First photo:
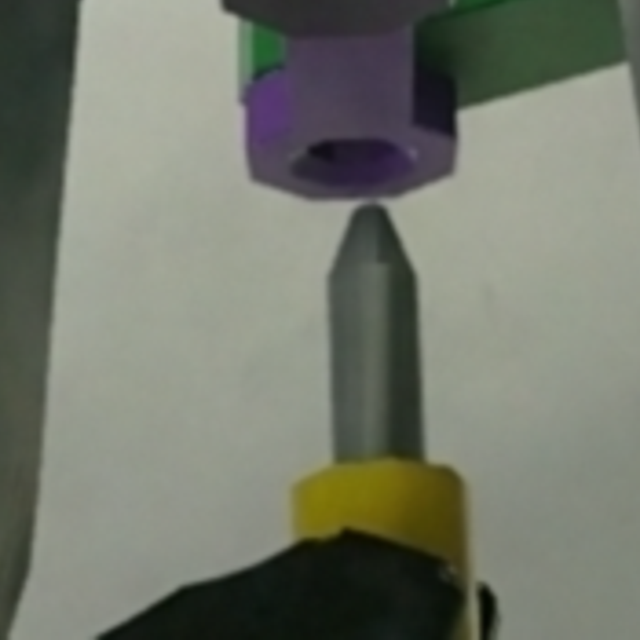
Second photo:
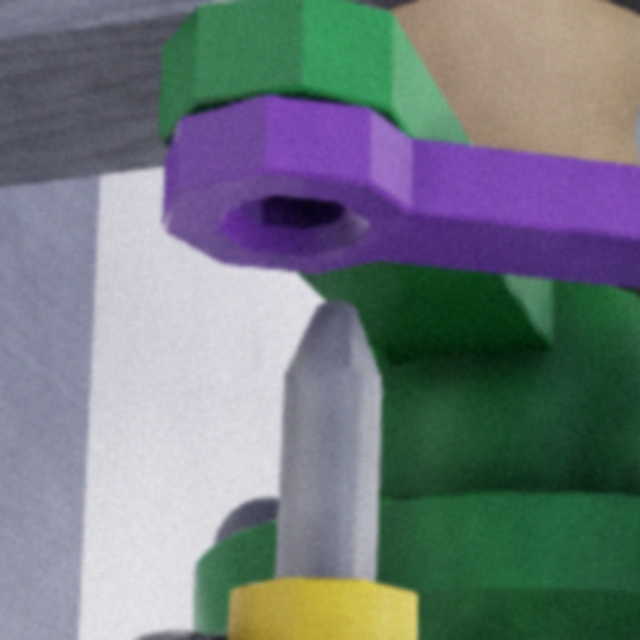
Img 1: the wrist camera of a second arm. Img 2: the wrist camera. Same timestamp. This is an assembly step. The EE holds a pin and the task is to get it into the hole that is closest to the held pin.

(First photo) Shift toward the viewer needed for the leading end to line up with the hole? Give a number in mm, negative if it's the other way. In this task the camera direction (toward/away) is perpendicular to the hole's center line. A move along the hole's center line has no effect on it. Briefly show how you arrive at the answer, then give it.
The first photo: leading end at (369, 206), hole at (352, 161)
The second photo: leading end at (336, 305), hole at (292, 225)
Let g be the gap along the axis, d the offset away from the first photo's camera, and s the offset to the right in the first photo
s ≈ 1.3 mm
In the first photo it looks 3.6 mm out along the axis: 0.93 g + 0.37 d = 3.6
In the second photo it looks 3.4 mm across the axis (right is positive): -0.98 d - 0.19 s = 3.4
Solving: g = 5.4 mm, d = -3.7 mm
Answer: -3.7
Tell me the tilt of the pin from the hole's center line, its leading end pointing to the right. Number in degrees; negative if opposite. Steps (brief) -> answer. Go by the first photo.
Leading end at (369, 206)
20 mm back along its center line: (379, 455)
If it were straight, that would be at (379, 453)
The difference has a component of 0.3 px to the left
At about 12.87 px/mm, that's 0.3 / 12.87 = 0.0 mm
Its back end leans asin(0.0 / 20) = 0° that way
Answer: 0
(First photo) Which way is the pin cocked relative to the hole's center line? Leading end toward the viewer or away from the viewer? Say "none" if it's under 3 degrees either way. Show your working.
If it were straight, the pin would be seen about 69° from end-on
It's seen about 70° from end-on
Its back end leans 70 - 69 = 1° away from the viewer, so its leading end points toward the viewer
Answer: none
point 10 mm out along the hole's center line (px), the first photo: (356, 277)
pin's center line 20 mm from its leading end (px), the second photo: (326, 570)
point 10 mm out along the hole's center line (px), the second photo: (289, 355)
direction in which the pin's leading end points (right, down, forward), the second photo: [0.01, -0.96, 0.27]
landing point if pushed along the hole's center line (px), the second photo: (337, 237)
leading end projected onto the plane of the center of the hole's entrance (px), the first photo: (367, 144)
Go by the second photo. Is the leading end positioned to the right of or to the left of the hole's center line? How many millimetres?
right, 3.3 mm
